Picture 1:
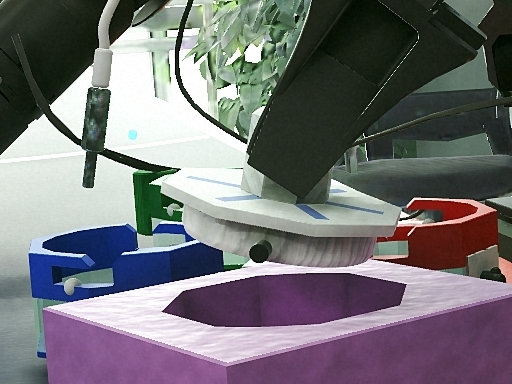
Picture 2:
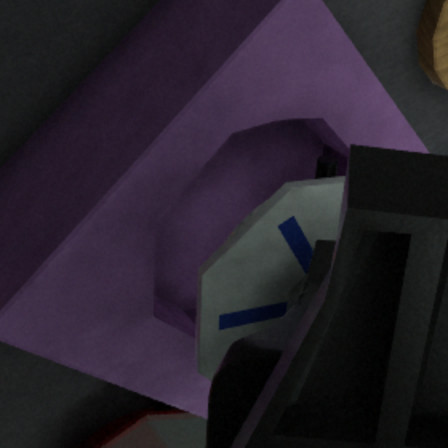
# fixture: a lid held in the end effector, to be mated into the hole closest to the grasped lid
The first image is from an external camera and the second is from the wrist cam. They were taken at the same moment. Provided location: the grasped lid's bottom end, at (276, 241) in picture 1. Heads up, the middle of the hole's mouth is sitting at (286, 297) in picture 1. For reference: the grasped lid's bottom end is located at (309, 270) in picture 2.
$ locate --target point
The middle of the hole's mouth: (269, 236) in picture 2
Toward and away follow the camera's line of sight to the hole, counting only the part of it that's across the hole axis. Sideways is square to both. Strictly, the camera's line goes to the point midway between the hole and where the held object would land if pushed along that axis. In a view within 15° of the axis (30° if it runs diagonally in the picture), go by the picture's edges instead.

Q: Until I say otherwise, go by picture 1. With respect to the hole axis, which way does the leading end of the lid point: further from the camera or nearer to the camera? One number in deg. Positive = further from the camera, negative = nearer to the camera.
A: 3

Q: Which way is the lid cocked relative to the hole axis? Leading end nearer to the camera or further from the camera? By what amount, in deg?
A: 3 degrees further

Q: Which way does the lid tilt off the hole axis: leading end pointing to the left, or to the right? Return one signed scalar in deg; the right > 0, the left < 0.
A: -13

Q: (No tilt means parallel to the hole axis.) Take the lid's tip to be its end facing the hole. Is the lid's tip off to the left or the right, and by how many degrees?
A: The left, 13°

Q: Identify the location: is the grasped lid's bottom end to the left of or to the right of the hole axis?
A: Left

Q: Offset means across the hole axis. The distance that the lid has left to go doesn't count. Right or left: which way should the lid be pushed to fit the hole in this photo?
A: It should be pushed to the right.

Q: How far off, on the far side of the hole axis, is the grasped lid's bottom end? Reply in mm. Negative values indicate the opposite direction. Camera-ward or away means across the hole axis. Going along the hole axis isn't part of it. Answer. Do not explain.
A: 3.3

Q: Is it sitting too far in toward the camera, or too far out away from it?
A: Too far out away from it
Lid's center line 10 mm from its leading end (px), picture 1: (281, 212)
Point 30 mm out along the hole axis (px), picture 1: (280, 208)
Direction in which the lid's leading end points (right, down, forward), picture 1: [-0.16, 0.97, 0.18]
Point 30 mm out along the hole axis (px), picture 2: (326, 283)
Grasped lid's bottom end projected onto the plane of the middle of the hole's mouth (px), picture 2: (275, 242)
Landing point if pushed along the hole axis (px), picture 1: (280, 296)
